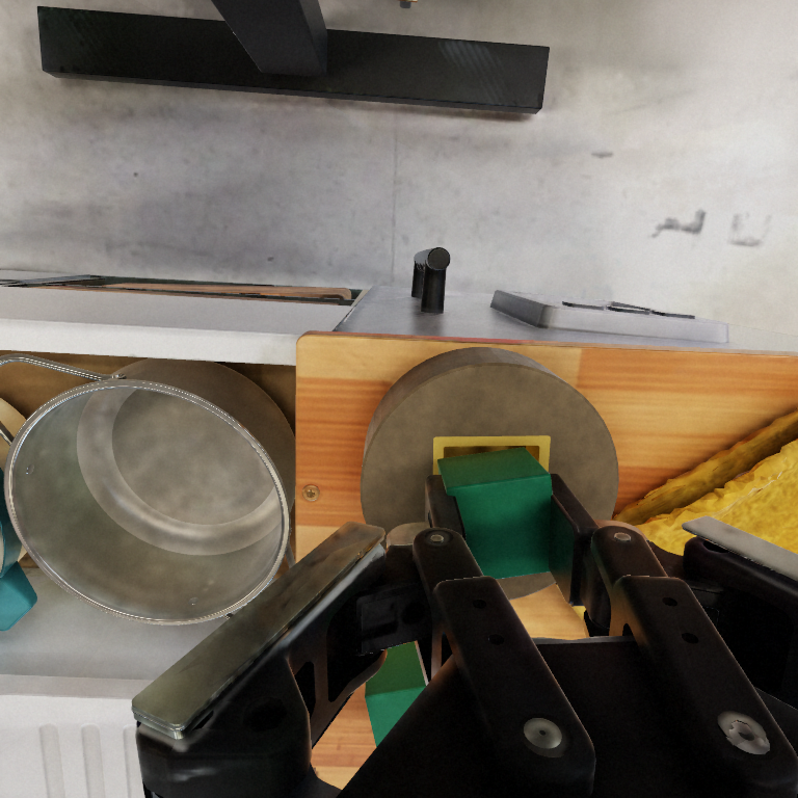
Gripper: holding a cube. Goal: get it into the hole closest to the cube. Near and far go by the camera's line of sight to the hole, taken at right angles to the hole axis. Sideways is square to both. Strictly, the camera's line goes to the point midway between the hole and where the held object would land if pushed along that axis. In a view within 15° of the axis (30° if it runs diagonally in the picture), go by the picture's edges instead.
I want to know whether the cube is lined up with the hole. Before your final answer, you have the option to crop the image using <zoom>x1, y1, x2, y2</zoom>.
<zoom>400, 360, 590, 550</zoom>
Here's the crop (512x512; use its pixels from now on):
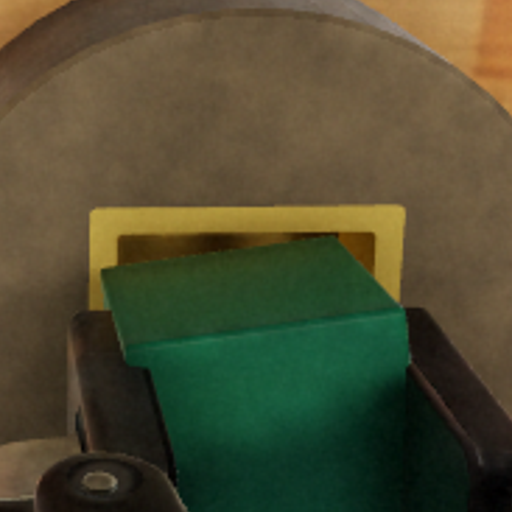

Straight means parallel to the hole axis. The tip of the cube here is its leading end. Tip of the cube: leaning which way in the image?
Left

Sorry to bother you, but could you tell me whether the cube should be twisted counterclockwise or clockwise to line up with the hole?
Clockwise

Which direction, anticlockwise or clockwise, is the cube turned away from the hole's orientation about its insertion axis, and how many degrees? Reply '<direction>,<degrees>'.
anticlockwise,7

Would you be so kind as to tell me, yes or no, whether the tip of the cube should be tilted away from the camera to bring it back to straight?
No

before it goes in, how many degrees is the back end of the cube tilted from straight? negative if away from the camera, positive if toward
+4°

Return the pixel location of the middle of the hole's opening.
(242, 353)

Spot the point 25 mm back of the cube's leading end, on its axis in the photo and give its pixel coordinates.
(271, 444)

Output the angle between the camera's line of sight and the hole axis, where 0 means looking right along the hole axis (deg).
26°

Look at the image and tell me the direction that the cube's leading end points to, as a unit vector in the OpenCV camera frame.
[-0.02, -0.18, 0.98]

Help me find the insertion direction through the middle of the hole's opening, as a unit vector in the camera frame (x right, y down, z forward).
[-0.02, -0.26, 0.97]

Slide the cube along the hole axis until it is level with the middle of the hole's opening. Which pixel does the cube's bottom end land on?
(227, 357)
